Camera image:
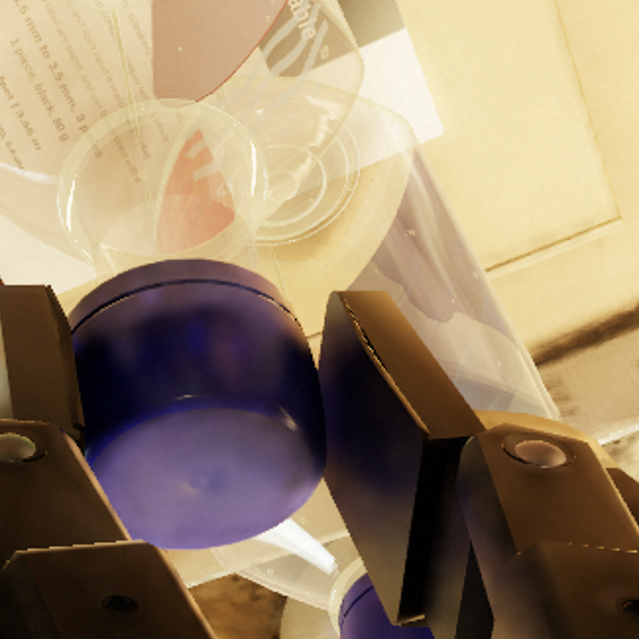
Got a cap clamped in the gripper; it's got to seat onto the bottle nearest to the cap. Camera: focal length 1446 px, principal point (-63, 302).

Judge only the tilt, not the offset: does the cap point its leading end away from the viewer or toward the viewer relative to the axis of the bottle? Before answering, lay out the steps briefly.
Leading end at (175, 342)
20 mm back along its center line: (197, 470)
If it were straight, that would be at (196, 450)
The difference has a component of 21.7 px away from the viewer
At about 6.64 px/mm, that's 21.7 / 6.64 = 3.3 mm
Its back end leans asin(3.3 / 20) = 9° that way, so its leading end points toward the viewer
So: Toward

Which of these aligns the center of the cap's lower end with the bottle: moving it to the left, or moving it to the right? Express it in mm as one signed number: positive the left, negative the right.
-1.9

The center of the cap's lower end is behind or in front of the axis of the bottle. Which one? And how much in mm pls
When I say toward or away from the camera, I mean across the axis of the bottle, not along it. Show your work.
Leading end at (175, 342), bottle at (175, 264)
Gap along the axis ≈ 27.1 mm
Pushed straight on, it lands at (153, 224)
Its miss has a component of 43.5 px toward the viewer
Scale that way ≈ 5.95 px/mm
Offset = 43.5 / 5.95 = 7.3 mm
So: In front, 7.3 mm
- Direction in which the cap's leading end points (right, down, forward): [0.00, -0.70, 0.71]
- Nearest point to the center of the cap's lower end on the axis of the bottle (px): (200, 384)
